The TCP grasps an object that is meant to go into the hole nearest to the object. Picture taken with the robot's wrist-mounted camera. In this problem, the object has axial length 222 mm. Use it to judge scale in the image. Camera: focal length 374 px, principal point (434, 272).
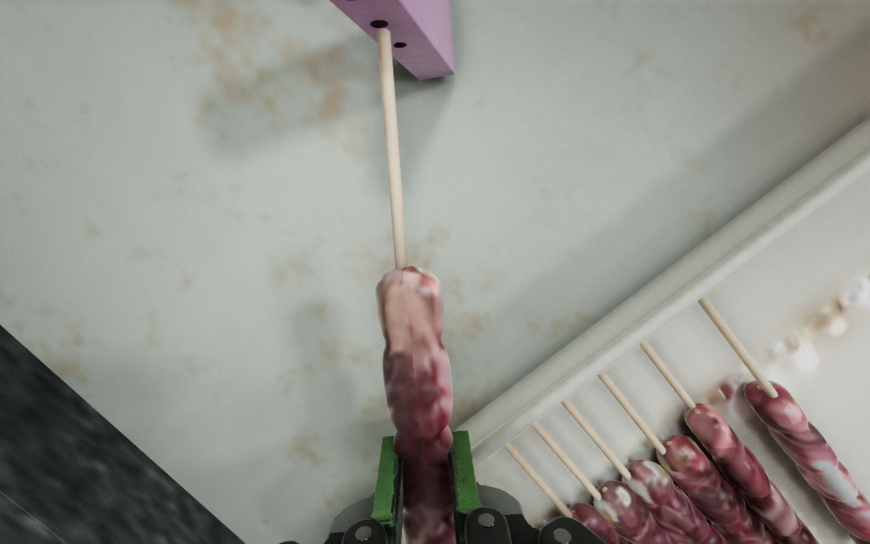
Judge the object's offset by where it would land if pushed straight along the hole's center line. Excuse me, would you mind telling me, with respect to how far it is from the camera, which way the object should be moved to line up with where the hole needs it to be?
Farther from the camera
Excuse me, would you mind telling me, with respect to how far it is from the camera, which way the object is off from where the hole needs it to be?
Too near the camera
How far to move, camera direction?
1.5 mm away from the camera.
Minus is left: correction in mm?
-1.0 mm
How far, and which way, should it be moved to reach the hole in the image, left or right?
1.0 mm left
